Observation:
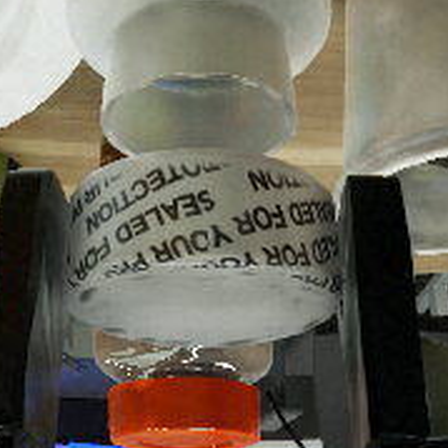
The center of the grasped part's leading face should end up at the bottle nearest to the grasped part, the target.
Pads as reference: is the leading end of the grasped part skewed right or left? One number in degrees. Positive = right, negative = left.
-1
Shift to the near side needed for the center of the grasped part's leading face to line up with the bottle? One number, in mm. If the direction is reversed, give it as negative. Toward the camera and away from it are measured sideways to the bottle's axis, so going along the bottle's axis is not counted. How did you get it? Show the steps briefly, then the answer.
Leading end at (202, 205), bottle at (199, 127)
Gap along the axis ≈ 14.8 mm
Pushed straight on, it lands at (201, 120)
Its miss has a component of 6.9 px to the near side
Scale that way ≈ 3.19 px/mm
Offset = 6.9 / 3.19 = 2.2 mm
Answer: -2.2
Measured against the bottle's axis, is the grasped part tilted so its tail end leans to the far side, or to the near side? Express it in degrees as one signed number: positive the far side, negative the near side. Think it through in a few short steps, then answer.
Leading end at (202, 205)
10 mm back along its center line: (202, 268)
If it were straight, that would be at (203, 268)
The difference has a component of 0.2 px to the near side
At about 2.49 px/mm, that's 0.2 / 2.49 = 0.1 mm
Its tail end leans asin(0.1 / 10) = 1° that way, so its leading end points to the far side
Answer: -1
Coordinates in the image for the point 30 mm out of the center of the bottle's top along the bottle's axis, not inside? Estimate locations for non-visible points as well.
(201, 306)
